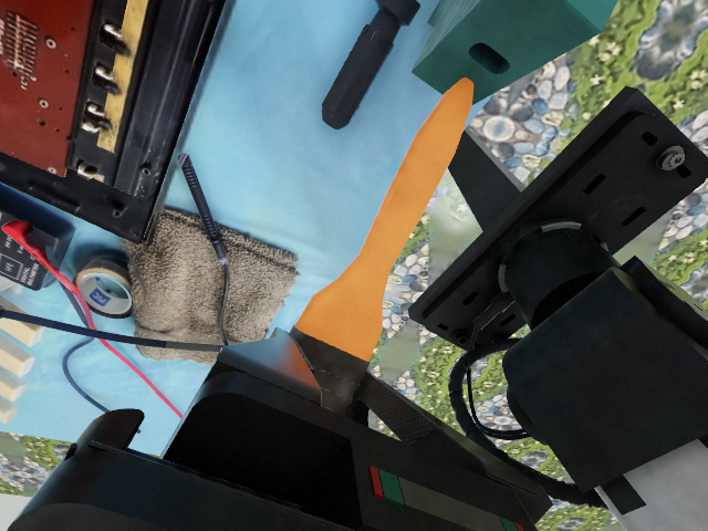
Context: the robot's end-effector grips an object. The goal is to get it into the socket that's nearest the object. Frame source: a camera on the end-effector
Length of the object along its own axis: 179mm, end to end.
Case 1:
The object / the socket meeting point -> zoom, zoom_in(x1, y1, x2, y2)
zoom_in(380, 0, 620, 240)
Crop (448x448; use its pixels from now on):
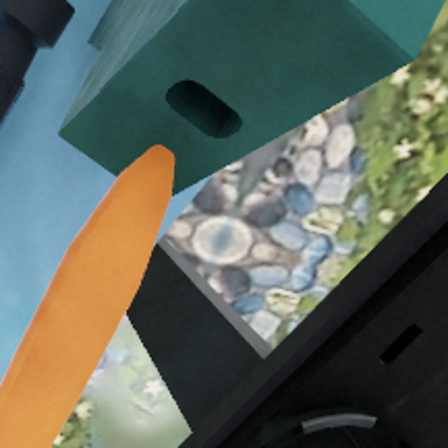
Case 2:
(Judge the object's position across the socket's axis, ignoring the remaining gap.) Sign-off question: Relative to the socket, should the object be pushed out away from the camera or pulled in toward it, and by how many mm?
In toward the camera, 7.0 mm
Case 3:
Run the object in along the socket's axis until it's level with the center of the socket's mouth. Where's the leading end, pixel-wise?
x=177, y=123
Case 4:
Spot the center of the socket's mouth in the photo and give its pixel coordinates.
x=203, y=110
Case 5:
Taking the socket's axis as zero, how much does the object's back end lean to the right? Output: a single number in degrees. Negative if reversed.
0
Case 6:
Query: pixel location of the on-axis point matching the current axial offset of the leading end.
x=186, y=143
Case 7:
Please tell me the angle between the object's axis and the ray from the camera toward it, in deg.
57 degrees
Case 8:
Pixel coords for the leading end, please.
x=161, y=154
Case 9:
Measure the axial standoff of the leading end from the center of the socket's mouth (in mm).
7.5 mm
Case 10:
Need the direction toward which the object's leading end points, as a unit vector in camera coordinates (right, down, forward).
[0.46, -0.89, 0.04]
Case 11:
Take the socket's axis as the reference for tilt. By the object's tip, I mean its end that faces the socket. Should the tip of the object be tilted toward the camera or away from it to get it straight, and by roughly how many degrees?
Toward the camera, 2°
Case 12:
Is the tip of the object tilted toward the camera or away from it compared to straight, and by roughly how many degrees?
Away from the camera, 2°
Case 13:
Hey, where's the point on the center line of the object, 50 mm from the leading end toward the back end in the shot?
x=54, y=362
